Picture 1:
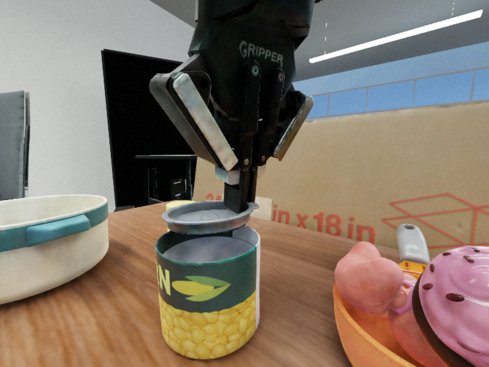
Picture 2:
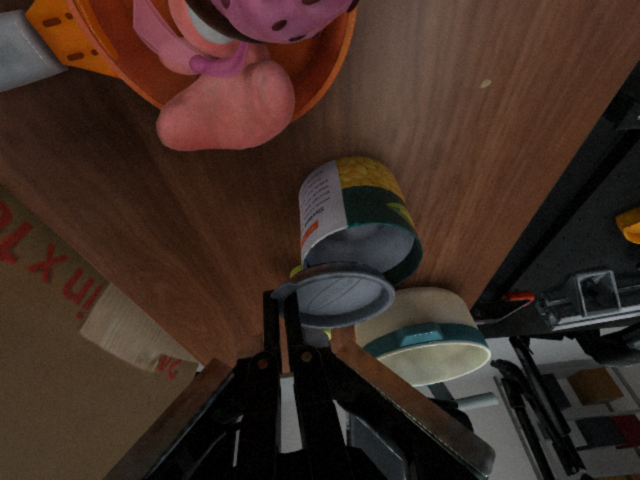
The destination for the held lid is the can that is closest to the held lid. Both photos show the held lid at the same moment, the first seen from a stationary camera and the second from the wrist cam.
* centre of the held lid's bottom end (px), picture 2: (333, 290)
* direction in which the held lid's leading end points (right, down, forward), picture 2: [-0.08, -0.76, 0.64]
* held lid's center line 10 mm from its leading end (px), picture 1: (209, 208)
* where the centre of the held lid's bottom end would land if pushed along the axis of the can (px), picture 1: (210, 225)
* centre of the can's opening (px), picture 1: (209, 237)
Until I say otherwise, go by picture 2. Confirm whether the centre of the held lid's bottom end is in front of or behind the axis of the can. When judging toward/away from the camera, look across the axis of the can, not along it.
behind
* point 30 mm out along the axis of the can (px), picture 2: (373, 316)
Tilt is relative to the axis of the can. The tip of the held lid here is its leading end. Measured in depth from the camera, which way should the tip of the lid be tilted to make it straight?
Away from the camera
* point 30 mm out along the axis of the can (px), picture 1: (208, 191)
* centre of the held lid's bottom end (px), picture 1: (209, 221)
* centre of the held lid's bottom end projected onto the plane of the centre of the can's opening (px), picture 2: (333, 286)
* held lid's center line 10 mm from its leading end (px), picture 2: (335, 306)
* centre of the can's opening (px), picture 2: (362, 264)
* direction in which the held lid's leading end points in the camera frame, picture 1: [0.03, 0.99, 0.13]
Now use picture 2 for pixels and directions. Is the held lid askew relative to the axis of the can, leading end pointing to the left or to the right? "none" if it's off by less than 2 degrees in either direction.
none
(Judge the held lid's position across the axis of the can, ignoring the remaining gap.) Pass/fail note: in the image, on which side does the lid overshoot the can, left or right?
Left
